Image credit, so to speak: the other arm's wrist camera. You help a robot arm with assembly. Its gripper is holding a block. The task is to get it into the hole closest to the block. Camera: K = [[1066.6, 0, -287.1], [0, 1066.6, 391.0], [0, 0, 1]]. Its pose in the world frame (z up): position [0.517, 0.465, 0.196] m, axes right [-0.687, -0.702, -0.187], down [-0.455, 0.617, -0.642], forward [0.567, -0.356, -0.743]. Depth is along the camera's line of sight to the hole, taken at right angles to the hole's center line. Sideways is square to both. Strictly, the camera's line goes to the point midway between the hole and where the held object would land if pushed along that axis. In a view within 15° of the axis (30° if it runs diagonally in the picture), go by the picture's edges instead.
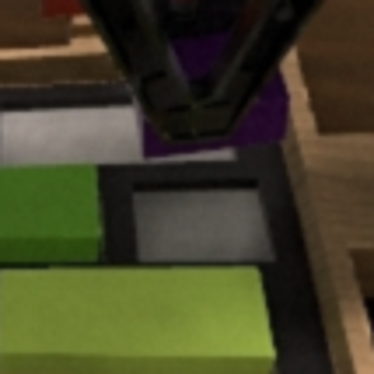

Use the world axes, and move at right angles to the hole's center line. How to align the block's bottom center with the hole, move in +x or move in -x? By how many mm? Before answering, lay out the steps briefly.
Move right ≈ 3.6 mm, along [-0.92, -0.40, 0.00]
Move away from the camera ≈ 6.6 mm, along [0.40, -0.92, 0.00]
x: 3.6 × -0.92 + 6.6 × 0.4 = -0.7 mm
Final answer: -x, 0.7 mm

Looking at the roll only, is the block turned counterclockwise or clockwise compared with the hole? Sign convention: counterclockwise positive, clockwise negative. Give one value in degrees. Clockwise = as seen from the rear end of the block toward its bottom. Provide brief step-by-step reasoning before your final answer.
Across its bottom, its midline runs from (135, 122) to (273, 102)
Matched to the hole, that would run from (135, 121) to (274, 104)
So it's rolled about 2° counterclockwise
Final answer: 2

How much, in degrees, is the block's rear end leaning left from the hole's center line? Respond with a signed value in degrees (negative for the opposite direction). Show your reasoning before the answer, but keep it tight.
Bottom at (203, 112)
10 mm back along its center line: (205, 73)
If it were straight, that would be at (210, 72)
The difference has a component of 5.3 px left
At about 5.2 px/mm, that's 5.3 / 5.2 = 1.0 mm
Its rear end leans asin(1.0 / 10) = 6° that way, so its bottom points right
Final answer: 6

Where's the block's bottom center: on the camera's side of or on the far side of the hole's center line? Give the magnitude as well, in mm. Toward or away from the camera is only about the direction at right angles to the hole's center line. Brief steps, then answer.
Bottom at (203, 112), hole at (200, 219)
Gap along the axis ≈ 35.2 mm
Pushed straight in, it lands at (180, 235)
Its miss has a component of 18.4 px towards the camera
Scale that way ≈ 2.79 px/mm
Offset = 18.4 / 2.79 = 6.6 mm
Final answer: Camera's side, 6.6 mm

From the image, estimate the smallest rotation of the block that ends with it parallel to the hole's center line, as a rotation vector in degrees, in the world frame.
[4, -5, 0]

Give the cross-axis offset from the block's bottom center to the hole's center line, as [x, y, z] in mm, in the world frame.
[-0.7, -7.5, 0.0]

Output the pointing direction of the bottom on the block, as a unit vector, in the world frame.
[-0.08, -0.07, -0.99]

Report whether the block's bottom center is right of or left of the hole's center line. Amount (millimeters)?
Left, 3.6 mm

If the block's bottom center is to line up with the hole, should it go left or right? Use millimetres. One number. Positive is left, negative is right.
-3.6
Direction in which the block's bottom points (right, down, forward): [0.29, 0.64, 0.72]
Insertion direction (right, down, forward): [0.19, 0.64, 0.74]
